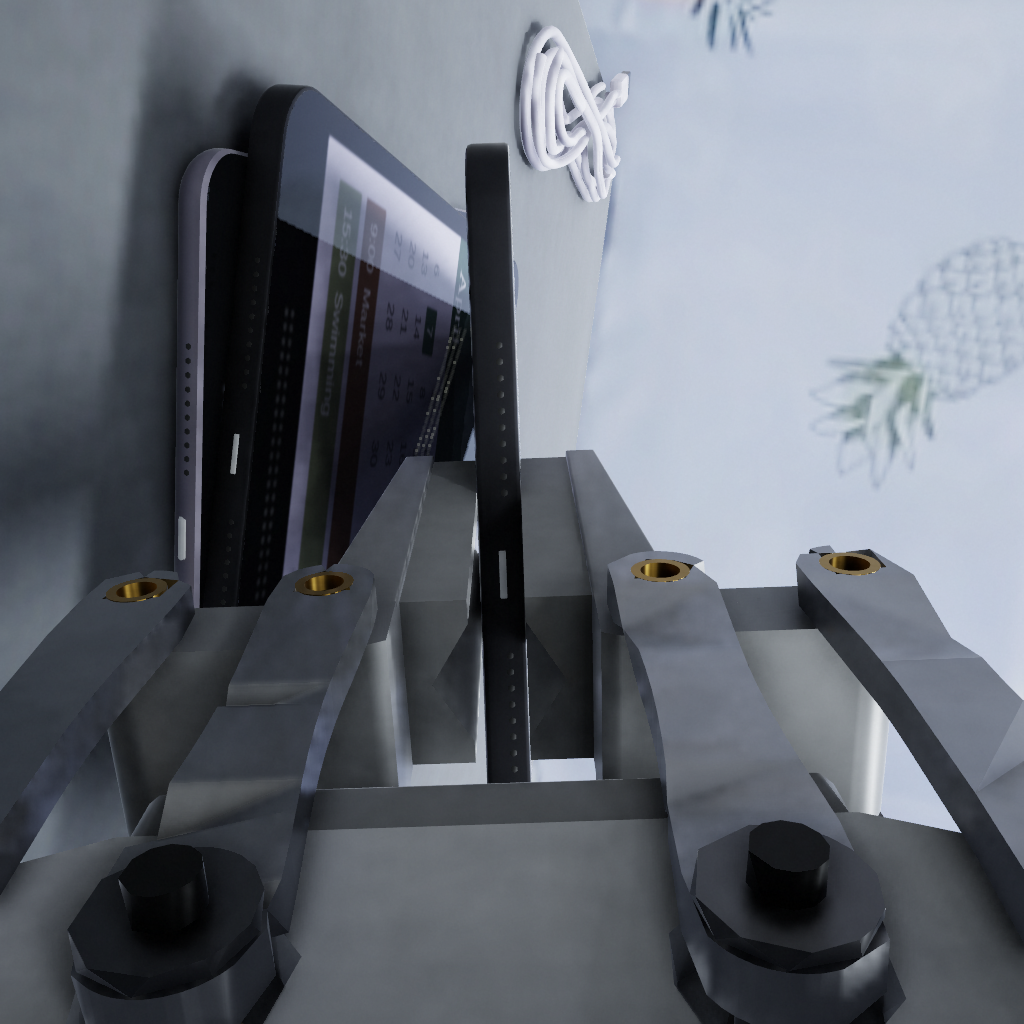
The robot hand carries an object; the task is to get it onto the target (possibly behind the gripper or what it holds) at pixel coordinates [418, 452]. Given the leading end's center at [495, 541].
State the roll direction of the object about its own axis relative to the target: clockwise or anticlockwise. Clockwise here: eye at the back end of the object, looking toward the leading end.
clockwise
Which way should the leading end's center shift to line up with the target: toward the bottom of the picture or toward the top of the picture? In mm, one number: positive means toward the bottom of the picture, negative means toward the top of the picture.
-19.5
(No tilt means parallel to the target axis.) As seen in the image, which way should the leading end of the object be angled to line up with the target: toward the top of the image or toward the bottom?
top
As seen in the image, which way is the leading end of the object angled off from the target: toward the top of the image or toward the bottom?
bottom
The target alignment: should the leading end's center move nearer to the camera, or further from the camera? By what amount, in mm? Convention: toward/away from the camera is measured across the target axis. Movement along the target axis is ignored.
20.0 mm further
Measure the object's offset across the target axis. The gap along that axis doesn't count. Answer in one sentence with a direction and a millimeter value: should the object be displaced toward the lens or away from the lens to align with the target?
It should be displaced 20.0 mm away from the lens.
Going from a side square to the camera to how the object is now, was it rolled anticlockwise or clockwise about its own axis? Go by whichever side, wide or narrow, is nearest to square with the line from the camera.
anticlockwise
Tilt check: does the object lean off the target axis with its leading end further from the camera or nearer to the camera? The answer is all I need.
nearer
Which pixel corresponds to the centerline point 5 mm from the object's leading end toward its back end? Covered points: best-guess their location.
[516, 540]
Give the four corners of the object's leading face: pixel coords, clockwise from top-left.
[461, 120], [496, 329], [510, 721], [494, 1021]
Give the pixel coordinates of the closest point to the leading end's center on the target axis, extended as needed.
[522, 467]
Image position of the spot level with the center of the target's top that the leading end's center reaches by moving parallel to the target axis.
[383, 524]
